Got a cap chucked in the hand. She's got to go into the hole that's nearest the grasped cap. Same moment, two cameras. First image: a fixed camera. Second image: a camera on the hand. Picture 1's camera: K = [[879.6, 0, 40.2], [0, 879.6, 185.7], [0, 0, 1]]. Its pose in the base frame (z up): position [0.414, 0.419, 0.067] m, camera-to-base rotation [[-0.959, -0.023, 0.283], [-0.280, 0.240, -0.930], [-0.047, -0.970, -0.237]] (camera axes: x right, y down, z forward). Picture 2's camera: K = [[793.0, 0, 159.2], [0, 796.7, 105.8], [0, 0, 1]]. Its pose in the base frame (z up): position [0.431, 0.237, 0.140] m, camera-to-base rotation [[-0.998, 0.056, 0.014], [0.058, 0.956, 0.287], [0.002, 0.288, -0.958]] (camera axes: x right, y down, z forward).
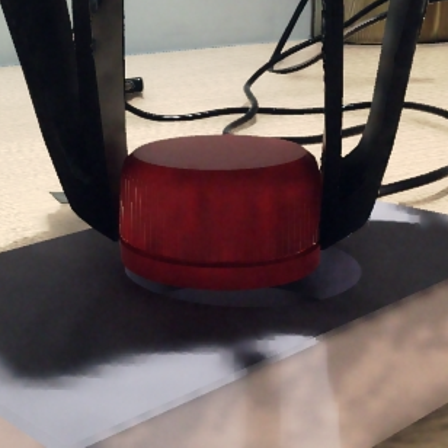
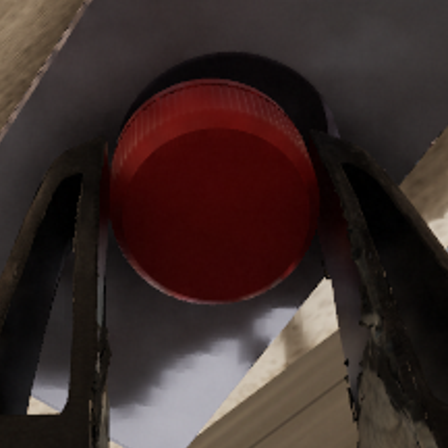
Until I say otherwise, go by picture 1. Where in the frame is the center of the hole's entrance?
(239, 264)

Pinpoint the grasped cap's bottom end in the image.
(218, 255)

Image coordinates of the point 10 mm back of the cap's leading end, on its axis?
(218, 194)

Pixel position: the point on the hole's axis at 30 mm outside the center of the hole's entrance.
(240, 74)

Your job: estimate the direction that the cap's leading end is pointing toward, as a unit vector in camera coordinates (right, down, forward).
[0.05, 0.97, 0.24]

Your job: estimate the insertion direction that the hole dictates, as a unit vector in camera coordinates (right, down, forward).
[0.05, 0.97, 0.24]

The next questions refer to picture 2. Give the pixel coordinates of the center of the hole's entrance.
(227, 162)

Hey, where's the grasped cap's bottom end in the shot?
(208, 171)

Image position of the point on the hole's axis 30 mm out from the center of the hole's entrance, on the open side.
(248, 248)

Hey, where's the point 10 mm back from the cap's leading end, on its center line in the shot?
(212, 196)

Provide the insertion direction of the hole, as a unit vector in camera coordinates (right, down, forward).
[0.00, -0.29, 0.96]

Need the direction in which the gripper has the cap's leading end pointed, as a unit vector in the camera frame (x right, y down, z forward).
[0.00, -0.29, 0.96]

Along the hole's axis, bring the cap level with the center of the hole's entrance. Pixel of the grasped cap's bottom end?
(208, 168)

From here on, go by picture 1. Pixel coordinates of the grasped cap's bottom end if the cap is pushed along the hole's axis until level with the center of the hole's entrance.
(218, 264)

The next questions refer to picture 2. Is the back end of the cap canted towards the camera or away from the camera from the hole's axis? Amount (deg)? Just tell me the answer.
0 degrees

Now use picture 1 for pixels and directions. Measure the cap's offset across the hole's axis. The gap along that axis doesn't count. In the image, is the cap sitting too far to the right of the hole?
No

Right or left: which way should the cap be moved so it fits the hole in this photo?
right
